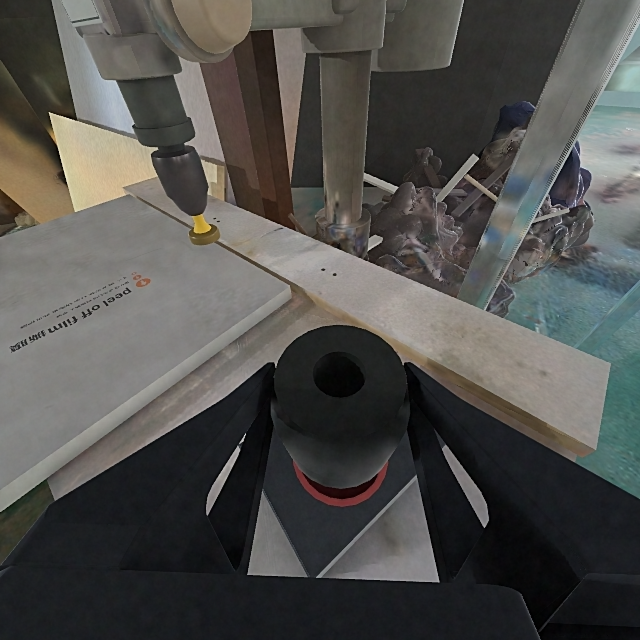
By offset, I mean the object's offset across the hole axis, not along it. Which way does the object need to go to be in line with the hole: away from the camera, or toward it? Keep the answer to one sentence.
It needs to go away from the camera.

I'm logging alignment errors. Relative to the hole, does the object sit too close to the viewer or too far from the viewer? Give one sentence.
It sits too close to the viewer.

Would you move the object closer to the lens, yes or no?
No
